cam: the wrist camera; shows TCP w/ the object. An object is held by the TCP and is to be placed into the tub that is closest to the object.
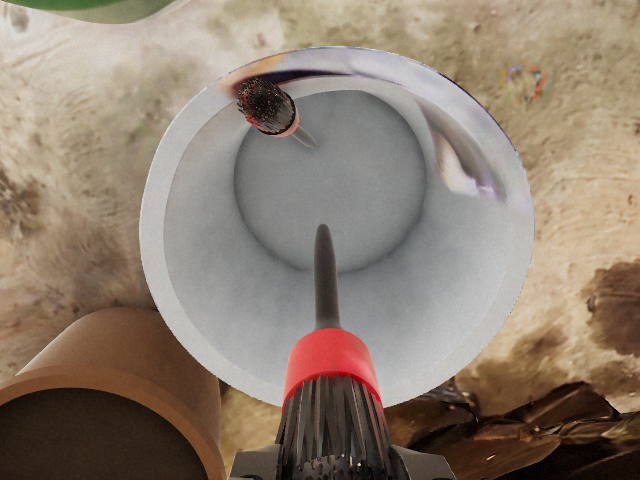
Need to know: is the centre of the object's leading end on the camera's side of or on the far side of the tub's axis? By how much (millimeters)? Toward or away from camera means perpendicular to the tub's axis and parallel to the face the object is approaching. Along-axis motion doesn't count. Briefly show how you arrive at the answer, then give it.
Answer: Leading end at (322, 227), tub at (337, 242)
Gap along the axis ≈ 31.9 mm
Pushed straight in, it lands at (321, 209)
Its miss has a component of 35.0 px towards the camera
Scale that way ≈ 1.63 px/mm
Offset = 35.0 / 1.63 = 21.5 mm
Final answer: 21.5 mm to the camera's side
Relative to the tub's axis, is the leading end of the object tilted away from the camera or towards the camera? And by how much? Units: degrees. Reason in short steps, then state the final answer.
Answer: If it were straight, the object would be seen about 19° from end-on
It's seen about 20° from end-on
Its tail end leans 20 - 19 = 1° away from the camera, so its leading end points towards the camera
Final answer: 1° towards
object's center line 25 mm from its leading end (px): (323, 244)
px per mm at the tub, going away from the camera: 1.6
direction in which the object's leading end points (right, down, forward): [-0.02, -0.36, 0.93]
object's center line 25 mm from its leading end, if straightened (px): (323, 243)
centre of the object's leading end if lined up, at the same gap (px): (340, 262)
